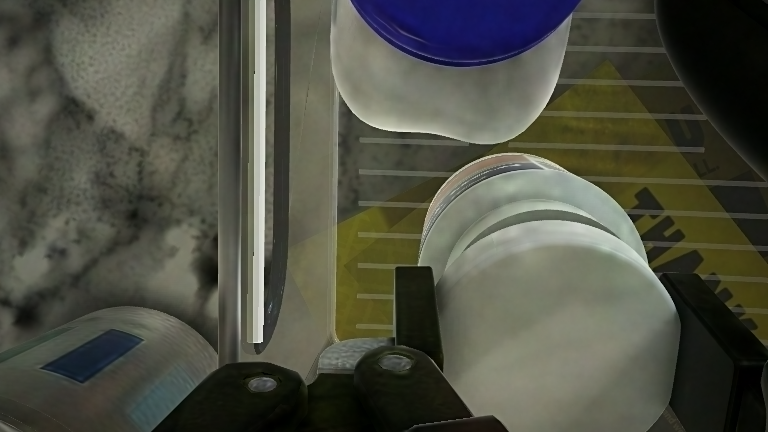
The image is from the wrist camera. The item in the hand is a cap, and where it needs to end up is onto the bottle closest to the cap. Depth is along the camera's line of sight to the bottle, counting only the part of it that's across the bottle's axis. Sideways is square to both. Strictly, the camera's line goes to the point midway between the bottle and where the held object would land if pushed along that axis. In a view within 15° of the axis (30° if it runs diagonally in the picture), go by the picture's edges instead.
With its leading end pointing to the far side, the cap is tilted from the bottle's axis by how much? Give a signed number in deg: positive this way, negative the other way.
-11
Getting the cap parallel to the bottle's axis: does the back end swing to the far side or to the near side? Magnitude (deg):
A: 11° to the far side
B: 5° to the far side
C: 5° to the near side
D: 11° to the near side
D
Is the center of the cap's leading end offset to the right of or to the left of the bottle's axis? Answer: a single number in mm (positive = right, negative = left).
-2.0
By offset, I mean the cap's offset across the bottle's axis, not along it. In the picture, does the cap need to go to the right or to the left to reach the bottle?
It needs to go to the right.
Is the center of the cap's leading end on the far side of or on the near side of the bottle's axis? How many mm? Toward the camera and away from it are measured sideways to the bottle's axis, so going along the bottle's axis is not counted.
far side, 2.2 mm
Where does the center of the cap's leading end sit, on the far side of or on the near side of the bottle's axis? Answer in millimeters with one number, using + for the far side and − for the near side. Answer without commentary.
+2.2
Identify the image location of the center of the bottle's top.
[545, 311]
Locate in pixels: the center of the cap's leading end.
[544, 334]
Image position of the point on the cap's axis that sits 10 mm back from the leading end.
[553, 360]
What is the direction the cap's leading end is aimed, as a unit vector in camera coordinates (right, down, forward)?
[0.01, -0.33, 0.95]
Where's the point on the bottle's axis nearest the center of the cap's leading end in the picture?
[549, 320]
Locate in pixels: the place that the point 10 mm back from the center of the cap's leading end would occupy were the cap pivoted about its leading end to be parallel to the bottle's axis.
[550, 350]
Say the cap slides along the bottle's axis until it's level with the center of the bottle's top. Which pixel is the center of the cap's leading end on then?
[540, 325]
